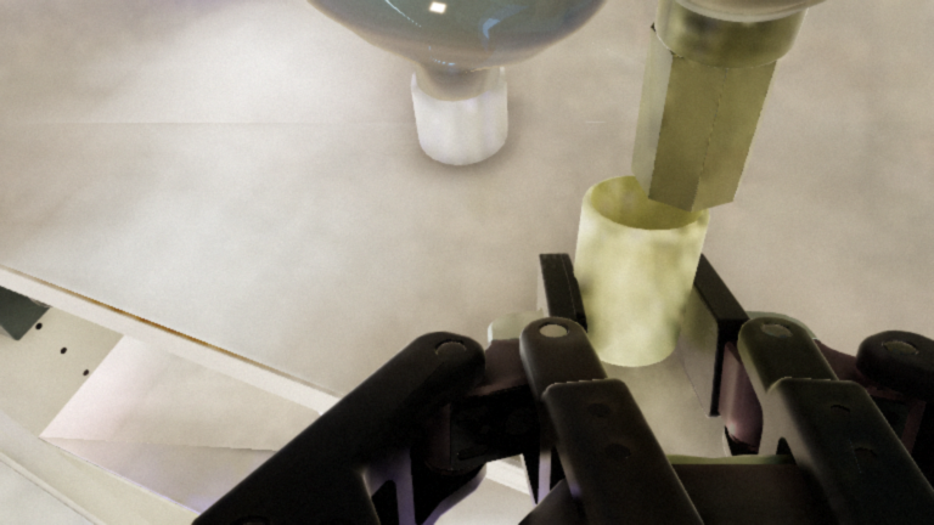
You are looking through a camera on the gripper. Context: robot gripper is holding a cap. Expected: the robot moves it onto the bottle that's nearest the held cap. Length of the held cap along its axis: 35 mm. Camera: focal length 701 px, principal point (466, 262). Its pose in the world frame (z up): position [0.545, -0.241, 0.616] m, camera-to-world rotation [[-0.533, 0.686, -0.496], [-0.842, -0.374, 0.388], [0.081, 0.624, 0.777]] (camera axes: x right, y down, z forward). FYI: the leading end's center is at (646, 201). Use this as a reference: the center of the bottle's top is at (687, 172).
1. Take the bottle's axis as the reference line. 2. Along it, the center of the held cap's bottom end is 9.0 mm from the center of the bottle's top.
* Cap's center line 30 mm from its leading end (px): (627, 318)
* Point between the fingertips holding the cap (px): (615, 290)
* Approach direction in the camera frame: [-0.08, -0.62, -0.78]
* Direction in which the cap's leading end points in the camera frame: [-0.01, -0.82, -0.57]
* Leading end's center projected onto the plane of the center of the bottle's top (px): (651, 168)
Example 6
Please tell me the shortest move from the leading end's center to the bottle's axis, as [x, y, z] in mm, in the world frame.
[-2.2, -6.3, 0.0]
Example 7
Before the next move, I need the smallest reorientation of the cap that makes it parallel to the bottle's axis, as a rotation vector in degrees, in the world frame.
[-5, -16, 0]
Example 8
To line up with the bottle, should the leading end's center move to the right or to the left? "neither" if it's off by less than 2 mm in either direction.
Right
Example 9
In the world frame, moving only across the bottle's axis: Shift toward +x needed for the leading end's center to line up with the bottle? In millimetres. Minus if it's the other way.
-2.2
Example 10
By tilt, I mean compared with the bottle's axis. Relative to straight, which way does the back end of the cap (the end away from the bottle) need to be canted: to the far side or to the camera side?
Far side
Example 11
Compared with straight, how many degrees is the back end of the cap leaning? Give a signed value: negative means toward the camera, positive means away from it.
-17°
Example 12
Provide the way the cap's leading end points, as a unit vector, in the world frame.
[-0.28, 0.09, -0.96]
